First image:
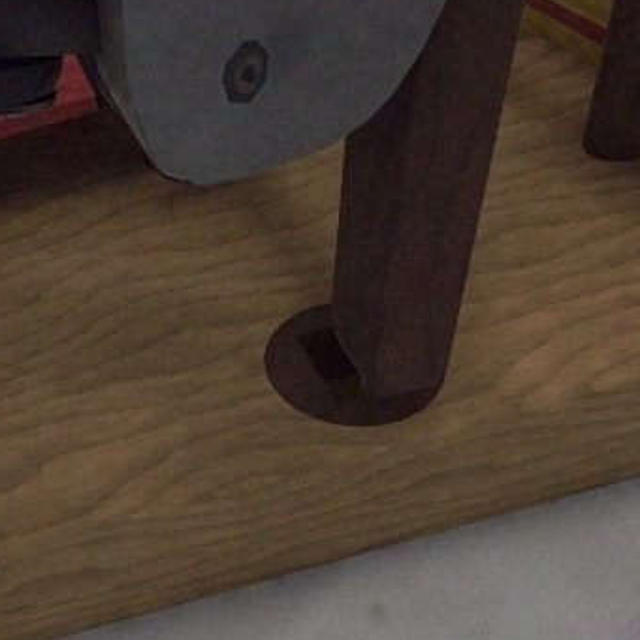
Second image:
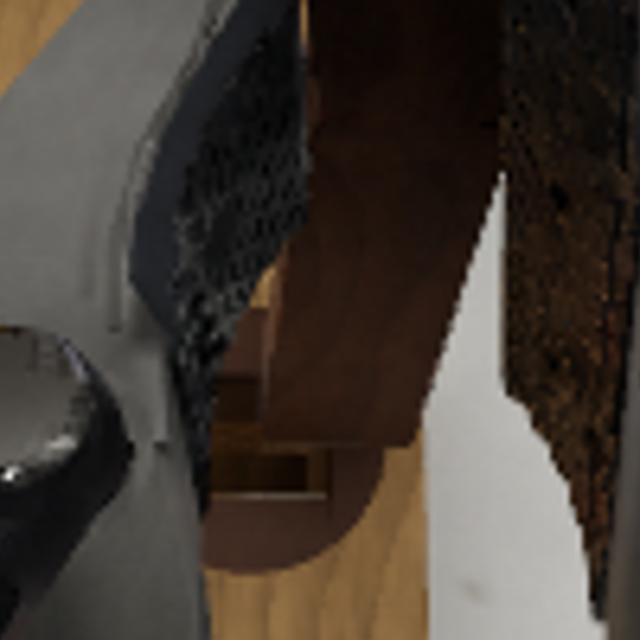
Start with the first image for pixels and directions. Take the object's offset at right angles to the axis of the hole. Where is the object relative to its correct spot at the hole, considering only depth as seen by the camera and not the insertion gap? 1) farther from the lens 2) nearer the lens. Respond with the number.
2
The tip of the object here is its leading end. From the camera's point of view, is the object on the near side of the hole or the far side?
The near side.
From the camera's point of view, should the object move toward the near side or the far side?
Toward the far side.
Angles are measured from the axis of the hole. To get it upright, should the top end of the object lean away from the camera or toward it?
toward
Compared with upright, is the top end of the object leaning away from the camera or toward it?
away
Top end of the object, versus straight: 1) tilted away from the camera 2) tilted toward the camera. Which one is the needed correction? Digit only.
2
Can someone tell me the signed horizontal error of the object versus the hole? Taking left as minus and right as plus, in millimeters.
+5 mm
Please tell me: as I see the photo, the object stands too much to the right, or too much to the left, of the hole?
Too much to the right
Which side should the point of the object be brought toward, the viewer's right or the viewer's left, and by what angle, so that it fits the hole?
The viewer's right, 3°
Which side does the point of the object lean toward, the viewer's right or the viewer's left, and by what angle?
The viewer's left, 3°
